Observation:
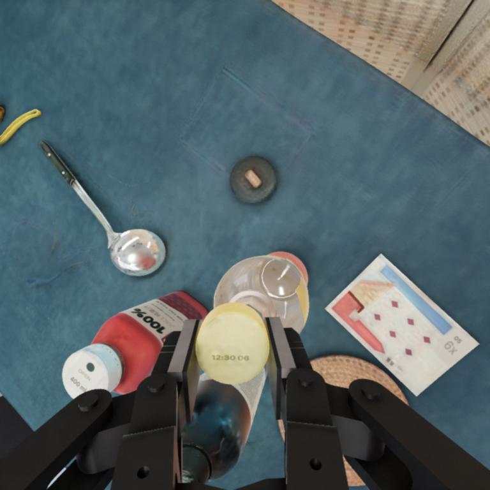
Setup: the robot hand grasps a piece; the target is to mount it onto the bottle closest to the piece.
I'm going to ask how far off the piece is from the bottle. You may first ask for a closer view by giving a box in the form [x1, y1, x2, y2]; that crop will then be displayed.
[160, 270, 290, 400]
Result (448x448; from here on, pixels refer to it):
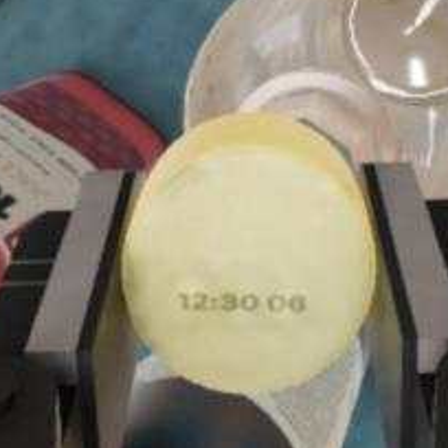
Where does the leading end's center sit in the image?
(251, 222)
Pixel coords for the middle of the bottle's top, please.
(292, 186)
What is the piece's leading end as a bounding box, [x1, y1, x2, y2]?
[138, 110, 363, 333]
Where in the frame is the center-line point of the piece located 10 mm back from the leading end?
(250, 250)
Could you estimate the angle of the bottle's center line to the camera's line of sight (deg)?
20
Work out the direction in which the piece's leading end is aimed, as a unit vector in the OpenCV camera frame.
[-0.03, -0.03, 1.00]
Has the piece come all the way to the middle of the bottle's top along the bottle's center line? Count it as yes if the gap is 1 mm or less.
no
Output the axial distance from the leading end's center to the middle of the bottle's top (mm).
24
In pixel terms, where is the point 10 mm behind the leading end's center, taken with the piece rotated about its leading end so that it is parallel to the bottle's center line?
(231, 248)
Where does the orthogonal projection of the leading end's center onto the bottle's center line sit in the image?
(253, 236)
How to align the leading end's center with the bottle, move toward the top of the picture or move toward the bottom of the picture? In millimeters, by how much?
2 mm down
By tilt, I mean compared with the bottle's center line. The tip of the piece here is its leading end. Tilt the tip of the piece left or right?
Right
